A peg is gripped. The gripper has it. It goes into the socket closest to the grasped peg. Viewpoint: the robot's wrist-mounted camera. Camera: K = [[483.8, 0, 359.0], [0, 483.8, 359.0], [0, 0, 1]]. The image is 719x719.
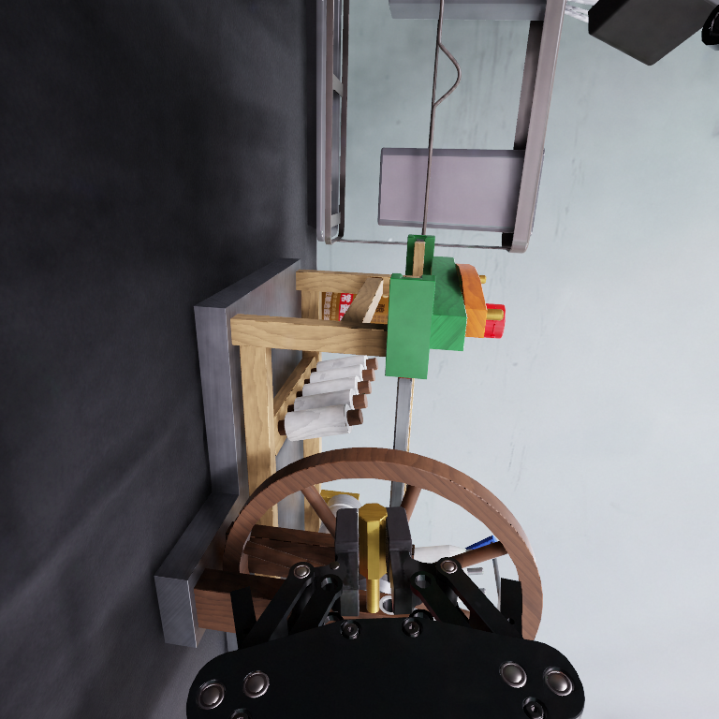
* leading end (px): (373, 609)
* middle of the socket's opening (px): (390, 605)
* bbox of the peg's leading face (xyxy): [366, 604, 379, 615]
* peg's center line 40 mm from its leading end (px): (372, 525)
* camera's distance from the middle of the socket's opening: 21.3 cm
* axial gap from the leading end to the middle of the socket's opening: 1.6 mm
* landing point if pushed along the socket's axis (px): (373, 612)

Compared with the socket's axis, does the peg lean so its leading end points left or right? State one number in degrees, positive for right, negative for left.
1

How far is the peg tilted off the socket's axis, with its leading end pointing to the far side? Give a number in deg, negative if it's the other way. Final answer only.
0

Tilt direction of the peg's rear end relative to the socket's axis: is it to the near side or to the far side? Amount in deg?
0°

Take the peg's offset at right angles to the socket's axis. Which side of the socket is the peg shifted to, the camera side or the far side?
The camera side, 3.9 mm.

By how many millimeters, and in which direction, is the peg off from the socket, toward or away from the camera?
3.9 mm toward the camera
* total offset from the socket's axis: 7.7 mm
